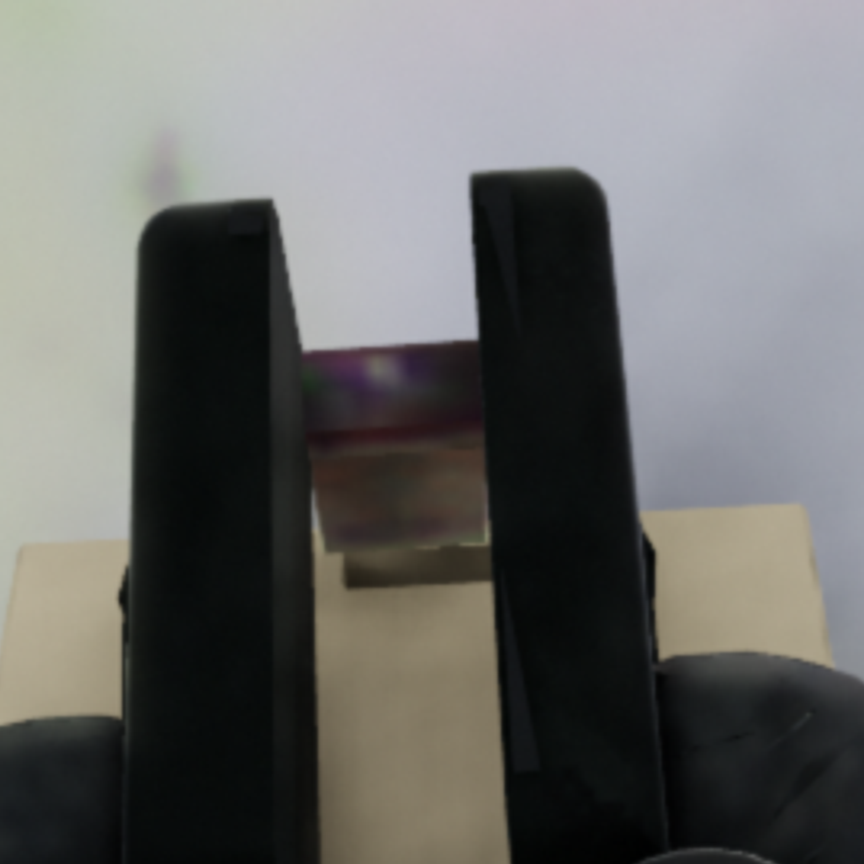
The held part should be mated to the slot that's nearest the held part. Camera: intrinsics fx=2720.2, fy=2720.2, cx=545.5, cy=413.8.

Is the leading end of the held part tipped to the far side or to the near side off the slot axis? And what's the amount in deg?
Far side, 24°
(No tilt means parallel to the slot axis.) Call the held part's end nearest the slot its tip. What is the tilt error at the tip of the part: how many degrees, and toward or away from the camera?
24° away from the camera
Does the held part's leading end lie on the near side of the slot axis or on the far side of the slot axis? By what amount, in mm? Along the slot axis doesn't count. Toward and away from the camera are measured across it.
Near side, 2.1 mm
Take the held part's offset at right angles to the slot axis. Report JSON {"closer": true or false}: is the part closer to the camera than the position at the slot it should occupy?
{"closer": true}
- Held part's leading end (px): (404, 535)
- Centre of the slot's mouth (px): (434, 566)
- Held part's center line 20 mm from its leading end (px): (391, 376)
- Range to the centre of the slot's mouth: 16.9 cm
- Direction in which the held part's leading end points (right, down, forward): [-0.01, 0.47, 0.88]
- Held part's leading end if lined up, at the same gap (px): (430, 510)
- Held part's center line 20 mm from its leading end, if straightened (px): (378, 262)
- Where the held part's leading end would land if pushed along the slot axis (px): (409, 591)
